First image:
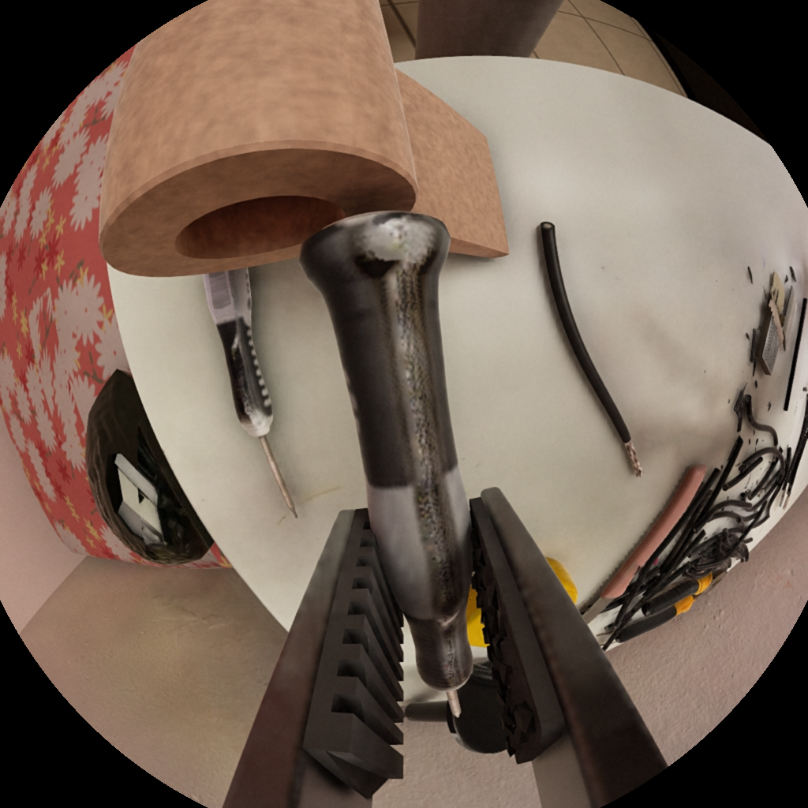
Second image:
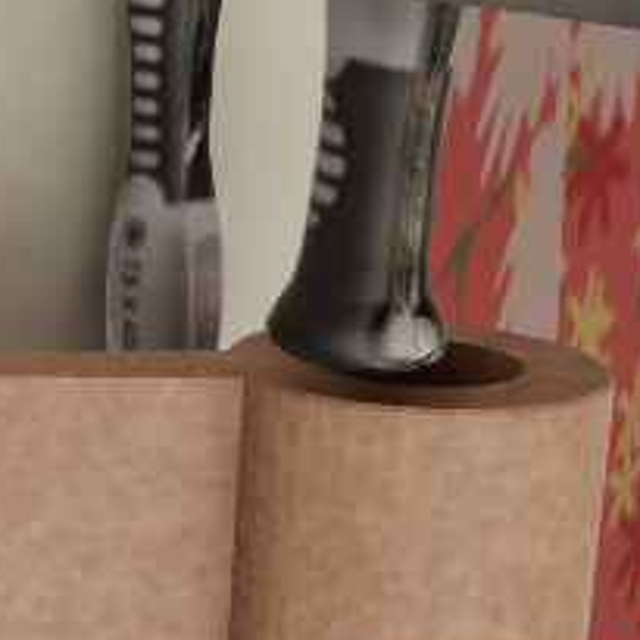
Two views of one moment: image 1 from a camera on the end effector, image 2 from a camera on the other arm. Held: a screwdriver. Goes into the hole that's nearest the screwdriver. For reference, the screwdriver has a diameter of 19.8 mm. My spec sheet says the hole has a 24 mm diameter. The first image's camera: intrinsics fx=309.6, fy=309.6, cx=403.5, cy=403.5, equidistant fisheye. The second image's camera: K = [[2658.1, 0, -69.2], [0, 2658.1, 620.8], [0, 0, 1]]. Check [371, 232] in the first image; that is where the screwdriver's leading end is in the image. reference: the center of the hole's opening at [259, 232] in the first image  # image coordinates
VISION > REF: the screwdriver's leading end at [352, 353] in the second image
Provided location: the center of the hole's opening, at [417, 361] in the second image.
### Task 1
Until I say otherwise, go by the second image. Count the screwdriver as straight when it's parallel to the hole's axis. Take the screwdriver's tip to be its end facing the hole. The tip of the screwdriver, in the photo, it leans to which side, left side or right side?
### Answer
left
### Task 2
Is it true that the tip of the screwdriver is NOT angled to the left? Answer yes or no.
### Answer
no
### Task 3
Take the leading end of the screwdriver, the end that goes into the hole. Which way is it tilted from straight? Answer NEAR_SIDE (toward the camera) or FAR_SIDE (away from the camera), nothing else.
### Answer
FAR_SIDE
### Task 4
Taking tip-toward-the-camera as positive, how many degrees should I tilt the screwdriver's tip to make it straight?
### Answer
3 degrees
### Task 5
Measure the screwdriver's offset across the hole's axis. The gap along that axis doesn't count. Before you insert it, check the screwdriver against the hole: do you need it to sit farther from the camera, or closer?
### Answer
Farther
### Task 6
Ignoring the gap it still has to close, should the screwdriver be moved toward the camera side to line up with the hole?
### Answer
No
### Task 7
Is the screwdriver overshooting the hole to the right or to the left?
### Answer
left
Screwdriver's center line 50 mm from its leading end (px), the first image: [426, 554]
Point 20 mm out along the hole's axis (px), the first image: [281, 370]
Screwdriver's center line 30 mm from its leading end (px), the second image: [385, 79]
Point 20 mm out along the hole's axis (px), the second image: [432, 186]
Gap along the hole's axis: 4 mm
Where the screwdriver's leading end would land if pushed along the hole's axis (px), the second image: [350, 385]
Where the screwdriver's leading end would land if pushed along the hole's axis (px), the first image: [368, 208]
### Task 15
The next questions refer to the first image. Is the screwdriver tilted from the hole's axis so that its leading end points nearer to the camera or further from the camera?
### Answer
Further
